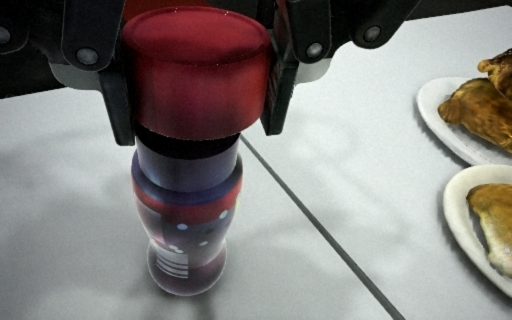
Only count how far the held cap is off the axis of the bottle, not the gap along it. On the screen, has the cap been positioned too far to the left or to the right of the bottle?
It has been positioned too far to the right.

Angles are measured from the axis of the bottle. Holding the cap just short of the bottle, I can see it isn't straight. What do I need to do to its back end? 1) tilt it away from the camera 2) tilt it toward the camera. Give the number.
2

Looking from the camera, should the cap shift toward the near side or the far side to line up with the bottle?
Near side
